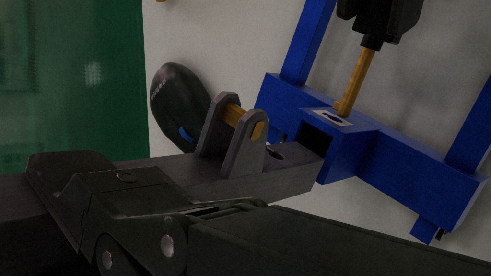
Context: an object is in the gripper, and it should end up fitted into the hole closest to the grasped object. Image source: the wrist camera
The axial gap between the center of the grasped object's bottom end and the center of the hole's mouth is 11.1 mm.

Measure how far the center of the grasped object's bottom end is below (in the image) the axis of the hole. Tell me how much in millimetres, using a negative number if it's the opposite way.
10.1

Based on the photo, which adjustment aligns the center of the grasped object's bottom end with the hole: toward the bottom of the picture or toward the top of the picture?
up

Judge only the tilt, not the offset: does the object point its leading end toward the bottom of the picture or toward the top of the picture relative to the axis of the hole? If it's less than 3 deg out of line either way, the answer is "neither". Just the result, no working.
neither

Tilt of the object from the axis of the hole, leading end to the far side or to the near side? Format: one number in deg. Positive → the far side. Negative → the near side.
1

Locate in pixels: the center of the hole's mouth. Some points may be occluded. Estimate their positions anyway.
[309, 146]

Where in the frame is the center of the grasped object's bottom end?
[303, 166]

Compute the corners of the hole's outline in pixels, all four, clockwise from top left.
[302, 120], [333, 137], [318, 172], [288, 153]

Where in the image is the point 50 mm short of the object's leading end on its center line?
[241, 178]

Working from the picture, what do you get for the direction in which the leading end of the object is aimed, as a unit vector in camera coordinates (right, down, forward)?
[0.64, -0.06, 0.76]

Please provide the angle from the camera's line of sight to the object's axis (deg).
33 deg

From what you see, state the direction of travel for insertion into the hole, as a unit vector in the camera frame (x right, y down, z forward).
[0.66, -0.06, 0.75]

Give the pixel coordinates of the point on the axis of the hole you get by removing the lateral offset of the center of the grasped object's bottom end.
[298, 147]

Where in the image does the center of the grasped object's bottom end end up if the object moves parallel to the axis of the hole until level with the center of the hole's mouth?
[314, 163]

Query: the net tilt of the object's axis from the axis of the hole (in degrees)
1 deg
